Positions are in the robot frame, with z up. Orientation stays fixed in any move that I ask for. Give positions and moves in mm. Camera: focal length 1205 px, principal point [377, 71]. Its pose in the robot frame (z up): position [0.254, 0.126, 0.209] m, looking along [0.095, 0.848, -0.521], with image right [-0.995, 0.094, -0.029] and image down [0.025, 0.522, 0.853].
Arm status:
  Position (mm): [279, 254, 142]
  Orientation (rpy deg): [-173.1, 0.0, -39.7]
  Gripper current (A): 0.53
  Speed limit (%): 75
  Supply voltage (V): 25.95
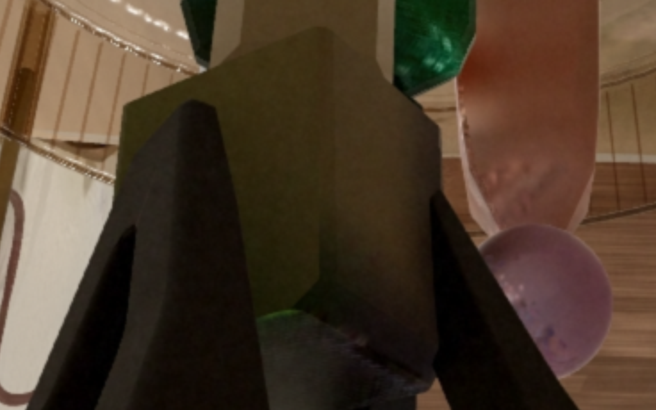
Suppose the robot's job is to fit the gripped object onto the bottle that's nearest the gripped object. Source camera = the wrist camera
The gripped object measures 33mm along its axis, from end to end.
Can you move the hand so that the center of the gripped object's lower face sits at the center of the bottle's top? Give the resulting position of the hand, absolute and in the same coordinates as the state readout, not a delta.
[277, 254, 137]
